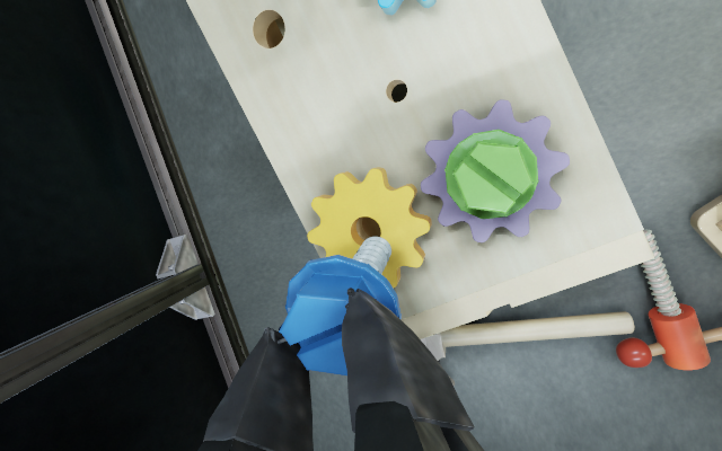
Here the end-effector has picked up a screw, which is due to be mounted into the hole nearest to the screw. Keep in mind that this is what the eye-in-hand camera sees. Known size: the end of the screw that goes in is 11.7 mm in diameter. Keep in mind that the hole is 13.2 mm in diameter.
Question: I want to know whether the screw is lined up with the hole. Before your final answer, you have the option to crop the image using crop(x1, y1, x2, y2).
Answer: crop(330, 190, 450, 310)
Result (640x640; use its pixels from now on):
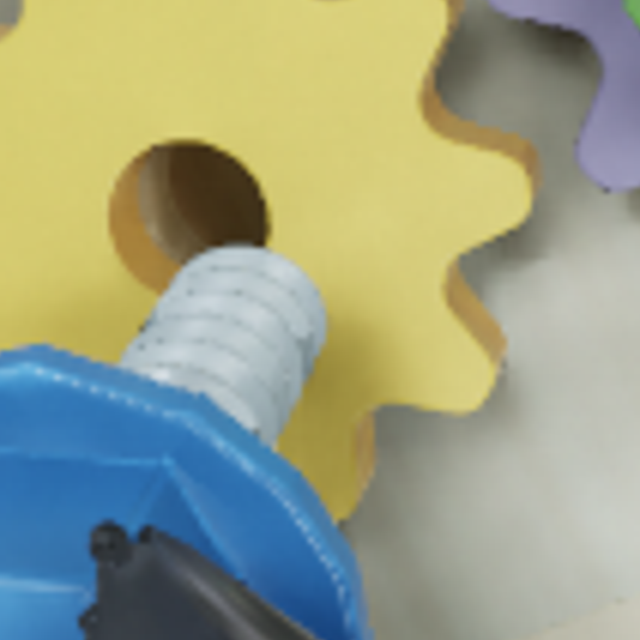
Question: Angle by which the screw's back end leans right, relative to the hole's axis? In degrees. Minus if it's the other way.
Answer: 0
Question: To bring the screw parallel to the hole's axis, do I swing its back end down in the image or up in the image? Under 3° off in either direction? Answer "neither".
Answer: Up
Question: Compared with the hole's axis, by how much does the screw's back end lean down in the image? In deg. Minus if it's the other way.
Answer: 8
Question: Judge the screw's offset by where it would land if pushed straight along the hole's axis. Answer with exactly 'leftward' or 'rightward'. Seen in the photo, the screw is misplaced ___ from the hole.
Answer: rightward
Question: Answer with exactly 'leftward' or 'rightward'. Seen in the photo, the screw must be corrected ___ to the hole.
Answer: leftward
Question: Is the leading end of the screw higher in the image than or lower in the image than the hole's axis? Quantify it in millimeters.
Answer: Lower, 2.7 mm
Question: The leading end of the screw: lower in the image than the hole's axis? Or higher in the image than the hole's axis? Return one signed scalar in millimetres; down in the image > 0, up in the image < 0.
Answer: 2.7
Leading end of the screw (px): (258, 312)
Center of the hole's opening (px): (187, 222)
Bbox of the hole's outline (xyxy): [108, 141, 268, 303]
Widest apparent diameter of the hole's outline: 167 px
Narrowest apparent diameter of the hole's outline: 156 px
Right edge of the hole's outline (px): (269, 227)
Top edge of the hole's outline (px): (187, 139)
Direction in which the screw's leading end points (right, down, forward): [0.26, -0.34, 0.90]
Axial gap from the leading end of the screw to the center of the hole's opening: 14.8 mm
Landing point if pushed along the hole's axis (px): (299, 262)
